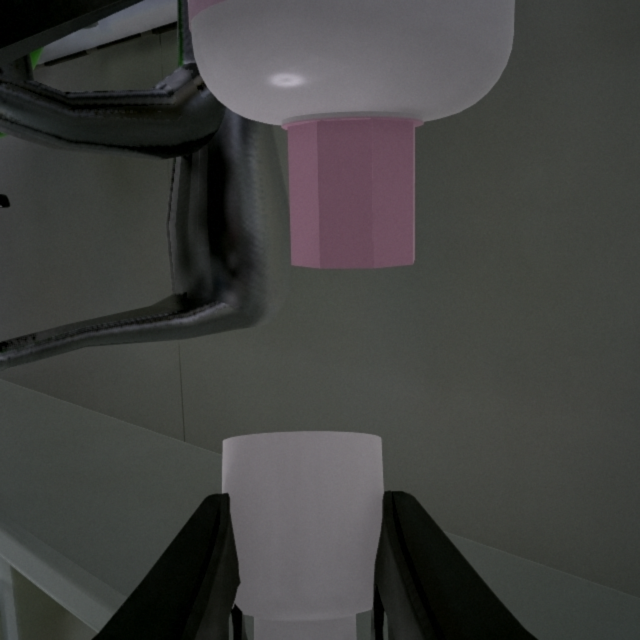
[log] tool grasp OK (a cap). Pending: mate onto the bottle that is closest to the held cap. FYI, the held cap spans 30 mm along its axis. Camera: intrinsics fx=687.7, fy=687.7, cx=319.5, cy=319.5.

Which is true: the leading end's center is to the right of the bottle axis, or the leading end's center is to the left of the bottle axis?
left
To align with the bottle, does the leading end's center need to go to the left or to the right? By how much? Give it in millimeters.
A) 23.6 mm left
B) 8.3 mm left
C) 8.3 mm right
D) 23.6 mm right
C
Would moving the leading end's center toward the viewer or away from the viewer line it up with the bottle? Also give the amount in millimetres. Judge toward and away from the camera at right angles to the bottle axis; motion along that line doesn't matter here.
away, 2.0 mm
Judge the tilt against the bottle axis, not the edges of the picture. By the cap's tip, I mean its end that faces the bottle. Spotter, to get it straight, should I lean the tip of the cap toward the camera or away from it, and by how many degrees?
Toward the camera, 26°
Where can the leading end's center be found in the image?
[302, 440]
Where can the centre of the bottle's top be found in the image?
[354, 262]
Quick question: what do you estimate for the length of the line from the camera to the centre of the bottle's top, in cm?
10.1 cm
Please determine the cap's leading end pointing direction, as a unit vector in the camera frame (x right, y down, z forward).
[-0.02, -0.96, 0.28]
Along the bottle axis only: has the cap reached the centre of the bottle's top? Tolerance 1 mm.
no
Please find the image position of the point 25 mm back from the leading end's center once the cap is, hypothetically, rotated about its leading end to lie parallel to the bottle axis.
[307, 594]
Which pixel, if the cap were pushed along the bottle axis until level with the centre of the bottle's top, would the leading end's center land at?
[297, 265]
